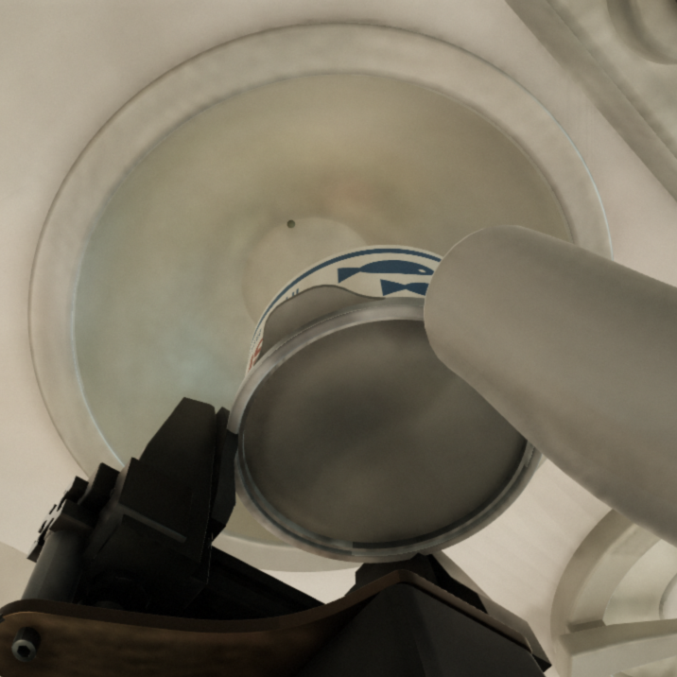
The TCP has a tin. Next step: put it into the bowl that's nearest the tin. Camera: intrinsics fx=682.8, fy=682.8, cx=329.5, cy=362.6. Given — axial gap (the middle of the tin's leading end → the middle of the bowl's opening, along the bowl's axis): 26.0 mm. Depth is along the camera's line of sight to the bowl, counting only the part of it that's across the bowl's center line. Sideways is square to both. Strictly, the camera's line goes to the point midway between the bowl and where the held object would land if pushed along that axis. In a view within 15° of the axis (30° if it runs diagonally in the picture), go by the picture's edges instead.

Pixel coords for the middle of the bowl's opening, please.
(338, 348)
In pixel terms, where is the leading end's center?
(374, 365)
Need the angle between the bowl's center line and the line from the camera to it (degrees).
26°
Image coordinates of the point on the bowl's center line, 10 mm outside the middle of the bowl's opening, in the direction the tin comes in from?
(344, 364)
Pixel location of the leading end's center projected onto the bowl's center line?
(355, 392)
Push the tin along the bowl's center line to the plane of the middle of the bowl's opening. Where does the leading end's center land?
(354, 323)
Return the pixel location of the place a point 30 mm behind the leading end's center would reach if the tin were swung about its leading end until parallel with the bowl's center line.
(405, 429)
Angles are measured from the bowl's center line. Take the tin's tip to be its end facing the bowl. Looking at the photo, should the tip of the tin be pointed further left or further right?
It should be pointed further left.
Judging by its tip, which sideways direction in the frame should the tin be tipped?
Left
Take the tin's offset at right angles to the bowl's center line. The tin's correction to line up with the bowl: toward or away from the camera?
Away
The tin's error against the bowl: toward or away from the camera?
Toward
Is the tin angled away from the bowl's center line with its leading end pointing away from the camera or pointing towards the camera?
towards
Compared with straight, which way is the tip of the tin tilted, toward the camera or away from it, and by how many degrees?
Toward the camera, 3°
